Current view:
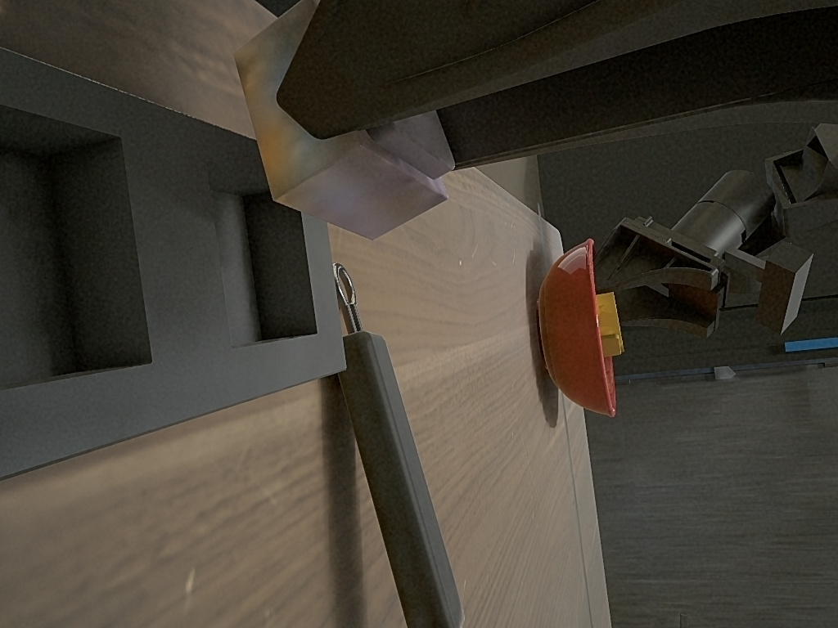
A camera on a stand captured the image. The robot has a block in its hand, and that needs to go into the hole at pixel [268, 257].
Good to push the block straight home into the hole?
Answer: Not yet. Tilt the block's back end 18° toward the bottom of the picture and 3° further from the camera, pivoting on its leading end. Twist it 13° anticlockwise, as seen from its back end. Shift the block 18.5 mm toward the bottom of the picture and 5.5 mm nearer to the camera. Then push it straight in.

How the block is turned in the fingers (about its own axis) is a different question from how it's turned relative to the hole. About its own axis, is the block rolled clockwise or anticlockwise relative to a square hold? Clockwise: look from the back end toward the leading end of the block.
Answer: clockwise
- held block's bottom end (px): (307, 153)
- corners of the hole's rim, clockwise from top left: (205, 160), (297, 185), (317, 333), (231, 349)
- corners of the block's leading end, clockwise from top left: (231, 52), (333, 117), (372, 241), (272, 201)
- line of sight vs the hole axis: 60°
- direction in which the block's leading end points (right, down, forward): [-0.83, 0.40, 0.40]
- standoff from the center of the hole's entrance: 10.6 mm
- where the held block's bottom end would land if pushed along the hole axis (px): (260, 163)
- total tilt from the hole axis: 18°
